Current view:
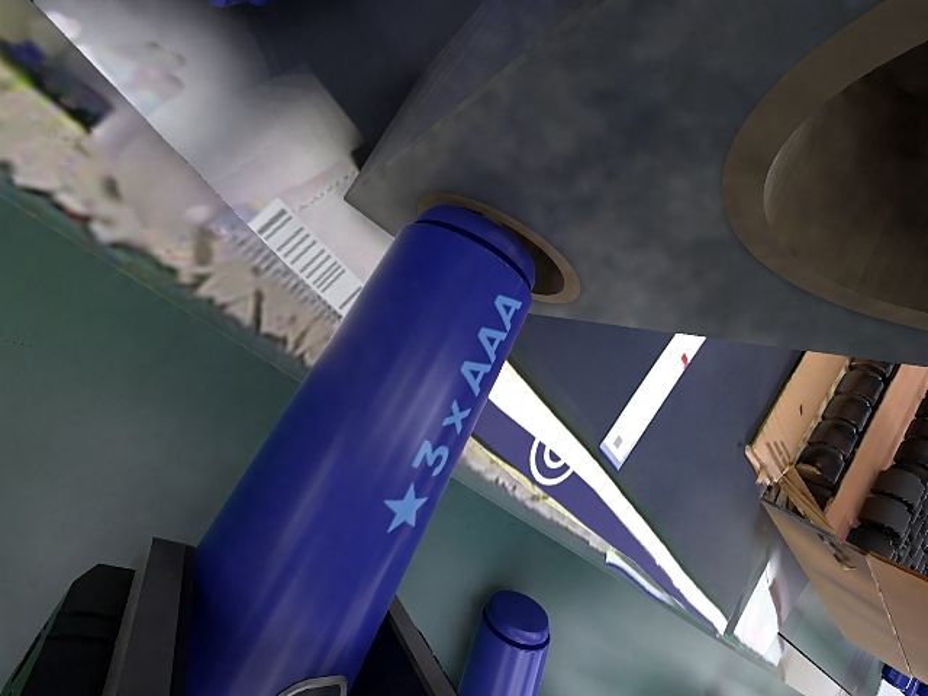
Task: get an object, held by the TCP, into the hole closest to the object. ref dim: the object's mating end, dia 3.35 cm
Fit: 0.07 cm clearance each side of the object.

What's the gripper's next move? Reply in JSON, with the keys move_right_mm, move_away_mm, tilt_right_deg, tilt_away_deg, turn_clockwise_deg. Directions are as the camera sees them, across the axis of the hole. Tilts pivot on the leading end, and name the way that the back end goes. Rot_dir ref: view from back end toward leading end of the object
{"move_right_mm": 4.4, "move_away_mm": 5.1, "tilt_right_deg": -1, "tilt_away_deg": 4, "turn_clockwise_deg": 0}
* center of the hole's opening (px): (496, 255)
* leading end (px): (480, 243)
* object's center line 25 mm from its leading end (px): (426, 341)
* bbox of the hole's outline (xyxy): [431, 206, 564, 295]
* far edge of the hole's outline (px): (484, 273)
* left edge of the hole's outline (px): (431, 216)
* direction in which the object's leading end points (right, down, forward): [0.46, -0.87, 0.17]
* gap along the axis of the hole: 0.001 m
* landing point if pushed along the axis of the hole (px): (483, 238)
